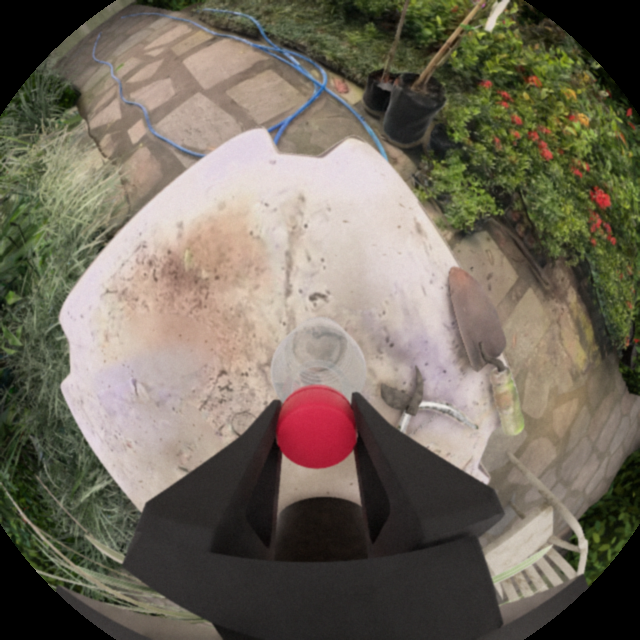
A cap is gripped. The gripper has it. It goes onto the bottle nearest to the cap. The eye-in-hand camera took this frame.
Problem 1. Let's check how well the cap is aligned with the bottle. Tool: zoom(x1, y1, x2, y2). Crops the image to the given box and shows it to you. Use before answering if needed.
zoom(250, 340, 380, 470)
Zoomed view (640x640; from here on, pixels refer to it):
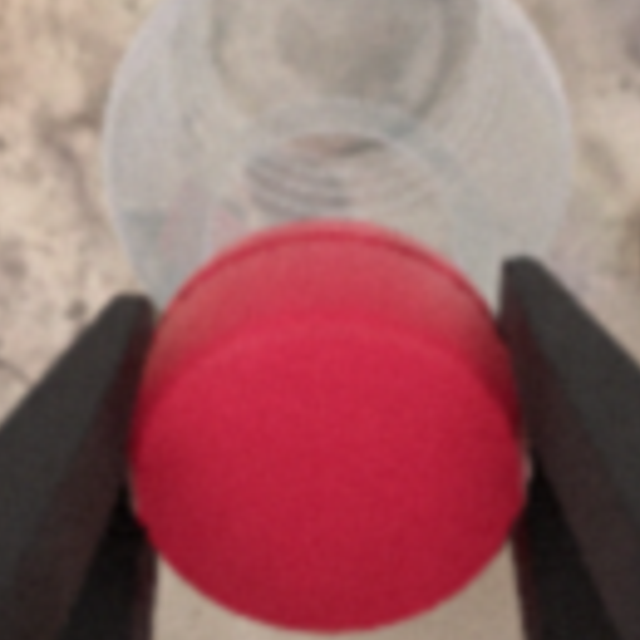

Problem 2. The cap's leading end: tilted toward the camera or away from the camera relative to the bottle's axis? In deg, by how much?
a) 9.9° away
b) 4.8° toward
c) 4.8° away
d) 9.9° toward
b

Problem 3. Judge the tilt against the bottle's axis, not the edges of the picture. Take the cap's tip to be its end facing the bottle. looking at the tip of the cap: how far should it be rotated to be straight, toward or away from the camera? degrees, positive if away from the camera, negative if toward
+4.8°
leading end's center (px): (328, 381)
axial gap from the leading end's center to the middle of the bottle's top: 3 mm
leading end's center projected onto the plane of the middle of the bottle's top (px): (329, 367)

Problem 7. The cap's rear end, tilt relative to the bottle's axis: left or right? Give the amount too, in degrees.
right, 0.8°
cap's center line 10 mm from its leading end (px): (328, 439)

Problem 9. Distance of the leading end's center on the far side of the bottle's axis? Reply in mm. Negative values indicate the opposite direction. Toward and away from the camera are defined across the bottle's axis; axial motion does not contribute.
5

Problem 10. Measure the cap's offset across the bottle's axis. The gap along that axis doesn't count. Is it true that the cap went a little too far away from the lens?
Yes
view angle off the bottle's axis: 21.3°

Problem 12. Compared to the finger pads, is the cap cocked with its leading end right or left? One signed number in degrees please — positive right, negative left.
0.4
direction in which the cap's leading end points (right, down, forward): [-0.01, -0.13, 0.99]
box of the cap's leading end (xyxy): [149, 218, 507, 524]
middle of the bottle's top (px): (330, 314)
